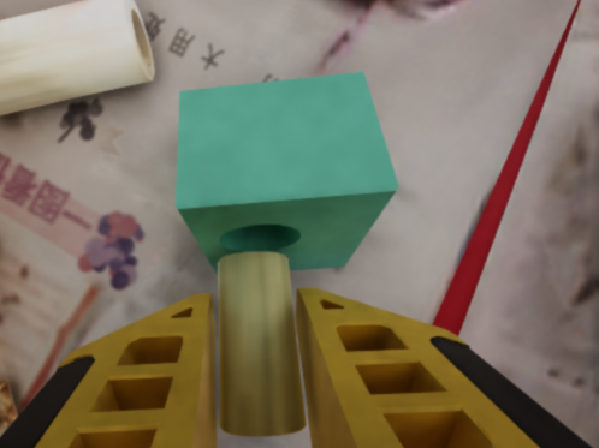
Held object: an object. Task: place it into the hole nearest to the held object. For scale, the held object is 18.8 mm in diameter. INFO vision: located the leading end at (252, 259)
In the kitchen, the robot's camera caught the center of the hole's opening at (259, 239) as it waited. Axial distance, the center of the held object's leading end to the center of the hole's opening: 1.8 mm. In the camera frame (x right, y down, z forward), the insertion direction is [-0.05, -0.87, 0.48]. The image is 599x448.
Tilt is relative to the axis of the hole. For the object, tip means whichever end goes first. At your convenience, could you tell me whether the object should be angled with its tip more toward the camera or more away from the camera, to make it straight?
Away
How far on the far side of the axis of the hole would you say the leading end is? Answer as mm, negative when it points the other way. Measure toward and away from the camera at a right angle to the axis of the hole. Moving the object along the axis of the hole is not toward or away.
11.1
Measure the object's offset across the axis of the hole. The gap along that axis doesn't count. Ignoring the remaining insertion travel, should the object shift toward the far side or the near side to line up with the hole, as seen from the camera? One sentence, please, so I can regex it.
It should shift toward the near side.
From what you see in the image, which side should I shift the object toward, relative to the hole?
The right
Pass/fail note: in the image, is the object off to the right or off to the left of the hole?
Off to the left
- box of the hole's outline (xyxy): [218, 224, 301, 251]
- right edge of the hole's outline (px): (301, 236)
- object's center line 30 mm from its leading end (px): (260, 389)
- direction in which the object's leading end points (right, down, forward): [-0.04, -0.89, 0.45]
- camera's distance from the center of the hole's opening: 8.7 cm
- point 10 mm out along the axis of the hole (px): (263, 281)
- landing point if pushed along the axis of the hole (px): (252, 253)
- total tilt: 2.2°
